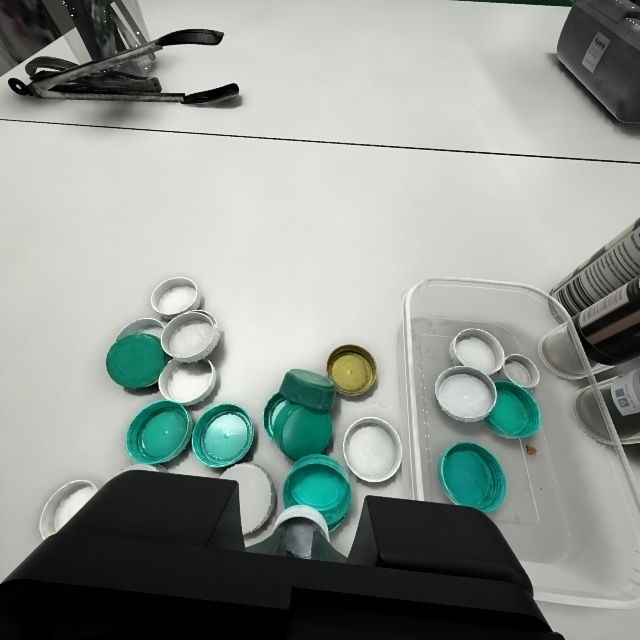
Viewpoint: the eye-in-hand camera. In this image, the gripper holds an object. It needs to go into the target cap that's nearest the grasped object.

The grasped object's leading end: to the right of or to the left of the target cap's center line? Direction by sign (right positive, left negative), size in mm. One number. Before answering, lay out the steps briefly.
Leading end at [301, 529], target cap at [316, 495]
Gap along the axis ≈ 27.3 mm
Pushed straight in, it lands at [307, 490]
Its miss has a component of 9.9 px left
Scale that way ≈ 1.7 px/mm
Offset = 9.9 / 1.7 = 5.8 mm
Final answer: -5.8

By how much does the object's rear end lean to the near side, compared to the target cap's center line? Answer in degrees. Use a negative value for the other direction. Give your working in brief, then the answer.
If it were straight, the object would be seen about 44° from end-on
It's seen about 36° from end-on
Its rear end leans 44 - 36 = 8° to the near side, so its leading end points to the far side
Final answer: 8

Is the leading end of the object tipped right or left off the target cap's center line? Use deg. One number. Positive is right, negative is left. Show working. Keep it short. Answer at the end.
Leading end at [301, 529]
10 mm back along its center line: [299, 545]
If it were straight, that would be at [298, 548]
The difference has a component of 0.1 px right
At about 2.2 px/mm, that's 0.1 / 2.2 = 0.0 mm
Its rear end leans asin(0.0 / 10) = 0° that way
Final answer: 0

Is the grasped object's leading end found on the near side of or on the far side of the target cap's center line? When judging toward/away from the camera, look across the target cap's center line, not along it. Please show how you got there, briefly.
Leading end at [301, 529], target cap at [316, 495]
Gap along the axis ≈ 27.3 mm
Pushed straight in, it lands at [307, 490]
Its miss has a component of 4.1 px to the near side
Scale that way ≈ 1.56 px/mm
Offset = 4.1 / 1.56 = 2.6 mm
Final answer: Near side

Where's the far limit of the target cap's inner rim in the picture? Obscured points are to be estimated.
[312, 525]

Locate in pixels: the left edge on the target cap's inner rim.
[283, 490]

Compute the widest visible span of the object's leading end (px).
54 px

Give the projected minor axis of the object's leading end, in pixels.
52 px

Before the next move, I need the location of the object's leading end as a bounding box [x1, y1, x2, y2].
[275, 503, 328, 556]

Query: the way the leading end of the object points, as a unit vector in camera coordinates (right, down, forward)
[0.04, 0.02, 1.00]

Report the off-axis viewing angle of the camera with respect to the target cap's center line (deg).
39°

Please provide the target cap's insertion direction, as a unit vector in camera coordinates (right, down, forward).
[0.06, -0.11, 0.99]
